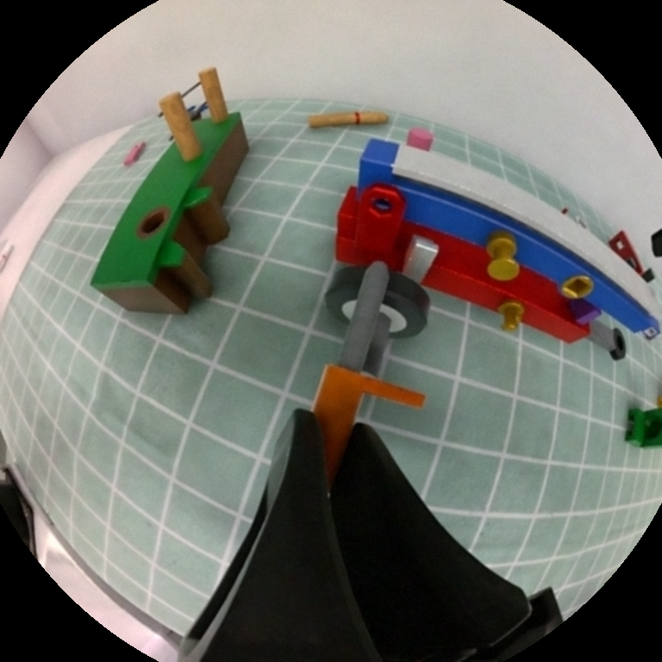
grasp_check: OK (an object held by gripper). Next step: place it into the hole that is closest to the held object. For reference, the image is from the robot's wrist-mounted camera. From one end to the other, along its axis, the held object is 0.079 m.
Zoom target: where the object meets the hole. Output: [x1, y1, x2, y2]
[280, 170, 460, 350]
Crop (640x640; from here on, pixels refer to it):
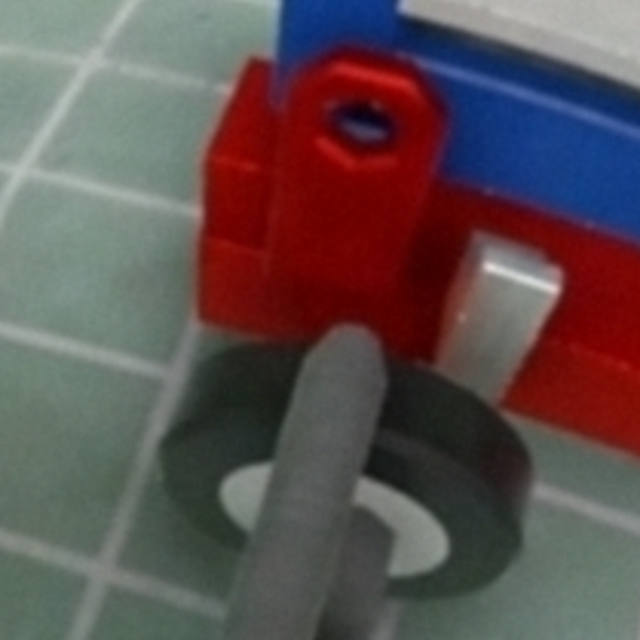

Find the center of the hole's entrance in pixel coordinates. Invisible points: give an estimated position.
[359, 135]

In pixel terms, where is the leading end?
[355, 335]

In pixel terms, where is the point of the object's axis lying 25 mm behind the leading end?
[282, 580]

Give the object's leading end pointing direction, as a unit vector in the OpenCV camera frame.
[0.31, -0.94, 0.16]

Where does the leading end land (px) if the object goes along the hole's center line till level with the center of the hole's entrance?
[407, 138]

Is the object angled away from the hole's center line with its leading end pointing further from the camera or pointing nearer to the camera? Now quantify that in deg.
nearer, 9°

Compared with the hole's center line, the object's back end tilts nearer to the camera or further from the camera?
further

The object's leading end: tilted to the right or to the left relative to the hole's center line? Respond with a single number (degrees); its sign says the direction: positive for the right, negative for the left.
+1

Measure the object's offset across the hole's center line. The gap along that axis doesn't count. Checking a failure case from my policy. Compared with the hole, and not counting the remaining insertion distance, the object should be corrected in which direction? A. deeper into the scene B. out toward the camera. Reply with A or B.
A
